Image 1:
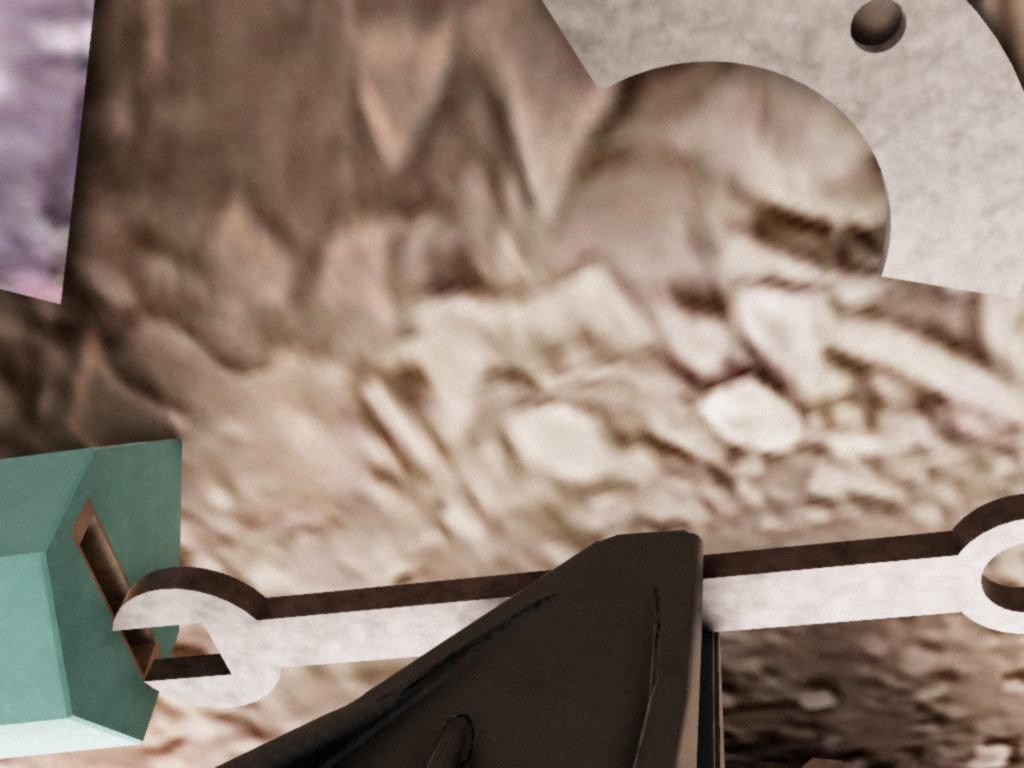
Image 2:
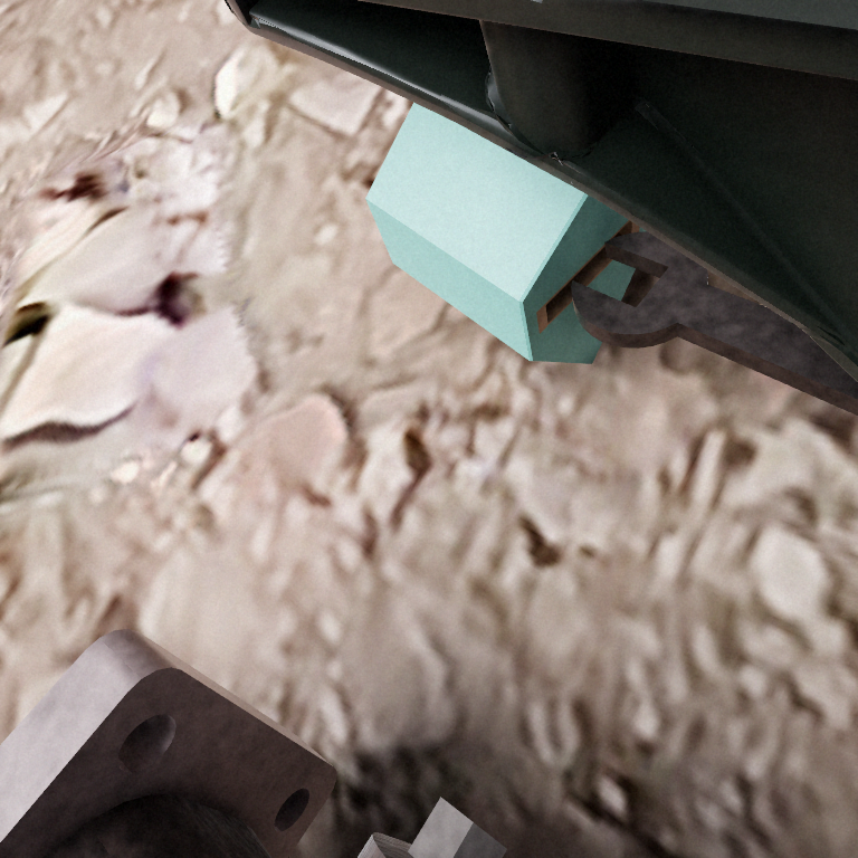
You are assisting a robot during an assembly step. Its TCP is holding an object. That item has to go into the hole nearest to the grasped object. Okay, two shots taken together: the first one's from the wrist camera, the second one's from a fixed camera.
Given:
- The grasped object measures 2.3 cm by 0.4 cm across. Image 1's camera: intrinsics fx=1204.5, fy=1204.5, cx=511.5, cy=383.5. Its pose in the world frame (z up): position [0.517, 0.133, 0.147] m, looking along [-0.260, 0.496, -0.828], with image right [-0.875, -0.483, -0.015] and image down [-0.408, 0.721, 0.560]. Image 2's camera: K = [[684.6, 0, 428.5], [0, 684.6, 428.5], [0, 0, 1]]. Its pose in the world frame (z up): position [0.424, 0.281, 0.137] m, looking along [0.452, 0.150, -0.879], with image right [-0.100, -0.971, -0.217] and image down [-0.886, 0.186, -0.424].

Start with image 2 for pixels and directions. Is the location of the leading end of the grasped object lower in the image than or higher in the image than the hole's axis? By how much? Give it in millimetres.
0 mm
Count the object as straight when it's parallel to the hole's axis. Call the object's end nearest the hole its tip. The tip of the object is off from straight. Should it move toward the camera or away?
toward
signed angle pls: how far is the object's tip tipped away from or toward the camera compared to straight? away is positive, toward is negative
+3°
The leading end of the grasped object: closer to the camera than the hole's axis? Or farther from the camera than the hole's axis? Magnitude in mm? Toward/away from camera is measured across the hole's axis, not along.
7 mm closer
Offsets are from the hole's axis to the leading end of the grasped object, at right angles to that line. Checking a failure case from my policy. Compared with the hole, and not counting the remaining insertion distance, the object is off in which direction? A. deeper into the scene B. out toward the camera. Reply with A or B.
B
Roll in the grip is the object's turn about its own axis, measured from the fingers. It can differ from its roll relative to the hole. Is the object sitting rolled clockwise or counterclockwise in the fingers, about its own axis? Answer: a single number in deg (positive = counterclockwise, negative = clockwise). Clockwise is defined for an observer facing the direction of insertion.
-1
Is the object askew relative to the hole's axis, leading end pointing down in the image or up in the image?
down
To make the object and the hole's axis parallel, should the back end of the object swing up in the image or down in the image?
down
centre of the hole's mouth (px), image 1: [119, 596]
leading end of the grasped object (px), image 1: [134, 645]
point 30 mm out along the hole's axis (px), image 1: [328, 572]
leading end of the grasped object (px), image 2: [589, 268]
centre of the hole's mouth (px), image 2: [589, 271]
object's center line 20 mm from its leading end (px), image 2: [687, 308]
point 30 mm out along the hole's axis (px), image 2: [723, 352]
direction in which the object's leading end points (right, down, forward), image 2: [-0.71, -0.47, 0.53]
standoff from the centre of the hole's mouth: 3 mm
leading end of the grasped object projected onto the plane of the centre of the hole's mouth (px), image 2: [578, 261]
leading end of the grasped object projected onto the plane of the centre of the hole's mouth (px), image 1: [114, 647]
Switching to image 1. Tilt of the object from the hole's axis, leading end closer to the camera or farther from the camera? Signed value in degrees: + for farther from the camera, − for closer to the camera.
8
